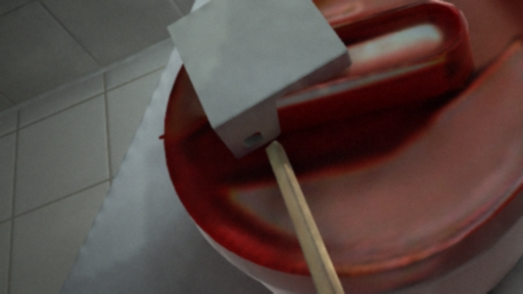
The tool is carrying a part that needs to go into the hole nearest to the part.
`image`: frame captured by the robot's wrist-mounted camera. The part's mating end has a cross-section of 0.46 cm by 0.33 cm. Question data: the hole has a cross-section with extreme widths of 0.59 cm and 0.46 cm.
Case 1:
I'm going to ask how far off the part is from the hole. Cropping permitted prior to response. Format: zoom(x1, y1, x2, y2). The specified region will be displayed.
zoom(200, 90, 330, 220)
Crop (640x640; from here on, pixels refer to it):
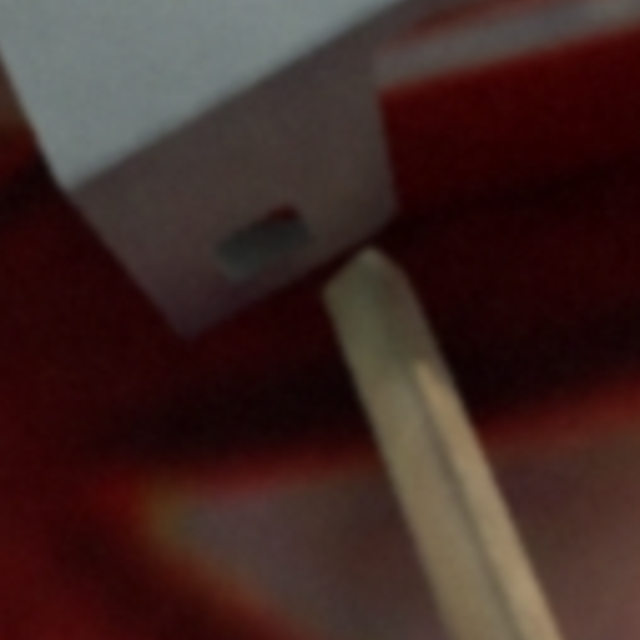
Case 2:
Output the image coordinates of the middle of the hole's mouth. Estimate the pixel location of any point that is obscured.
(261, 244)
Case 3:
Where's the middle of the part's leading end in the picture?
(362, 283)
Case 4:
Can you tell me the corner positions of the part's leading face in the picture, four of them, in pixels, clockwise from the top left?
(318, 293), (369, 244), (406, 274), (355, 322)
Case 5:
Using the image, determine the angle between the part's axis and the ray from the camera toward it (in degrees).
32°
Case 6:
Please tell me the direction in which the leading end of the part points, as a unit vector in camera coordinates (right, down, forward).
[-0.18, -0.49, 0.85]
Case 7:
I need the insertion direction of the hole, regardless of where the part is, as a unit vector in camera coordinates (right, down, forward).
[-0.37, -0.72, 0.59]
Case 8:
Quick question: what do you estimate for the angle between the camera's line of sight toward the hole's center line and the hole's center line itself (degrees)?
53°
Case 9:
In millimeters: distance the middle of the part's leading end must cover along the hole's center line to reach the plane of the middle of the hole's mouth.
3 mm
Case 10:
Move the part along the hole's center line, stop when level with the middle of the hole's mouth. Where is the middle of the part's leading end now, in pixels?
(342, 246)
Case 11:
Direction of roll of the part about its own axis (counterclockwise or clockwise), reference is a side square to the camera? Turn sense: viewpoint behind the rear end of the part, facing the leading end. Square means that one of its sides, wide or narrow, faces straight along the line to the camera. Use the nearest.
Counterclockwise
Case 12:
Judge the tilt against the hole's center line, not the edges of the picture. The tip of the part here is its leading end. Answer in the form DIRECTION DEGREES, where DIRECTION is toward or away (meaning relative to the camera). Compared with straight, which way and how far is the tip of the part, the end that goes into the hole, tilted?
away 23
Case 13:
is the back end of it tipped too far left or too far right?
left
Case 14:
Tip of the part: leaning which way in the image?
Right
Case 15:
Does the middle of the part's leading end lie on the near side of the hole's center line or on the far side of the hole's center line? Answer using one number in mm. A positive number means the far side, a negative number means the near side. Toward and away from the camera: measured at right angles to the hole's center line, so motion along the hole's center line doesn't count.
4
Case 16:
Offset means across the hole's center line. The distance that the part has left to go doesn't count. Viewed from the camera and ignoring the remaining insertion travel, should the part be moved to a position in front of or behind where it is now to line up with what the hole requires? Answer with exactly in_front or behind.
in_front
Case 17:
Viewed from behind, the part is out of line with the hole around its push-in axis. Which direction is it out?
Counterclockwise
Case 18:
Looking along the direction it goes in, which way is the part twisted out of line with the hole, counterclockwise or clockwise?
It's twisted 18° counterclockwise out of line.
